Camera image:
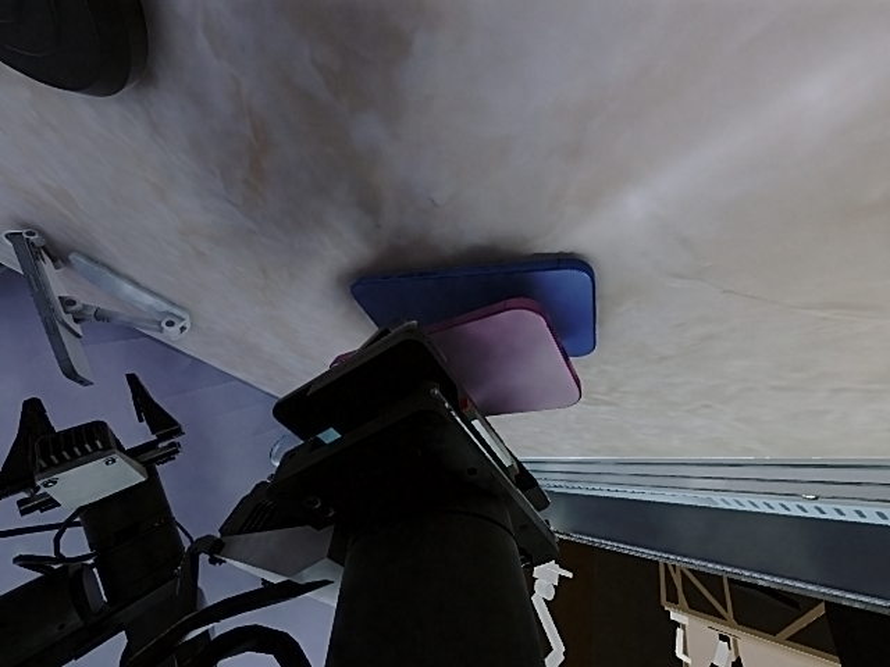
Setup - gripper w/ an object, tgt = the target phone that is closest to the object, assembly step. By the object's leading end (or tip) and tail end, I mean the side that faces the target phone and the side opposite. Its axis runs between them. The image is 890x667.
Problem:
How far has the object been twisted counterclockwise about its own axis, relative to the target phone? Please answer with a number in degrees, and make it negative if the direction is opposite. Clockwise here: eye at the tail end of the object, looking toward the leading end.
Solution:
15
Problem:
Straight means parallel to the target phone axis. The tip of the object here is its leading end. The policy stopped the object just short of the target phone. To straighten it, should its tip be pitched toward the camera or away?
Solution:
Its tip should be pitched toward the camera.
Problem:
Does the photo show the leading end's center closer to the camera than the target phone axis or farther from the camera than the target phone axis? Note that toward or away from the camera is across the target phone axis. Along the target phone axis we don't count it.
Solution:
Farther
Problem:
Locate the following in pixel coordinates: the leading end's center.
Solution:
[441, 373]
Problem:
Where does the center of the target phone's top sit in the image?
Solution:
[462, 320]
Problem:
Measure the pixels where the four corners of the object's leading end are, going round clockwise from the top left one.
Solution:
[328, 358], [537, 289], [587, 393], [390, 419]
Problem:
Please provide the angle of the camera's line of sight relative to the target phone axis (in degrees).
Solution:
54
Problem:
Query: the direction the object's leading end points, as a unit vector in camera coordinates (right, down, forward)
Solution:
[0.27, -0.65, 0.71]
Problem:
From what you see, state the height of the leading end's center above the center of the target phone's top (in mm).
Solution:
31.1
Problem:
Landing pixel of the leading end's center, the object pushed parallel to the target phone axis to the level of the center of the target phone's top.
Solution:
[456, 333]
